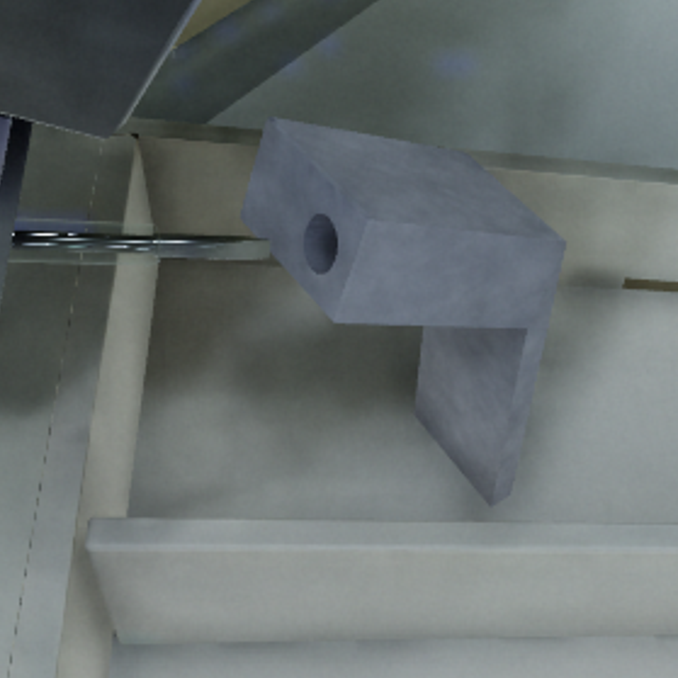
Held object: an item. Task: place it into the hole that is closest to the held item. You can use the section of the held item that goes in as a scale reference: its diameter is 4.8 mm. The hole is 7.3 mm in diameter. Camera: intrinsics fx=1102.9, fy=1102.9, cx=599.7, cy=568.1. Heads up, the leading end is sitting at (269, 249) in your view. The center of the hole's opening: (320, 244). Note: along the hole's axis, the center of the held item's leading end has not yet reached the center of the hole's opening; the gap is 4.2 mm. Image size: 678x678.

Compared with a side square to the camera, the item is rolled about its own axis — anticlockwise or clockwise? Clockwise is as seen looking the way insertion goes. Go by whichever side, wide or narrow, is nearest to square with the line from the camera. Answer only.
Clockwise
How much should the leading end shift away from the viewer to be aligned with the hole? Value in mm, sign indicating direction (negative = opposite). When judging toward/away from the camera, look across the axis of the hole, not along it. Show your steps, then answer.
Leading end at (269, 249), hole at (320, 244)
Gap along the axis ≈ 4.2 mm
Pushed straight in, it lands at (298, 251)
Its miss has a component of 21.6 px away from the viewer
Scale that way ≈ 4.58 px/mm
Offset = 21.6 / 4.58 = 4.7 mm
So: -4.7
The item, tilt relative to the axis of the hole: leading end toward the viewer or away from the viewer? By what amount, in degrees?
Toward, 20°
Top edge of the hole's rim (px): (320, 213)
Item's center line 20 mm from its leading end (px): (93, 242)
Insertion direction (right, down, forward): [0.67, -0.14, 0.73]
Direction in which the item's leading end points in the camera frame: [0.88, -0.10, 0.46]
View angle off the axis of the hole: 56°
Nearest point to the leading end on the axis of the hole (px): (291, 241)
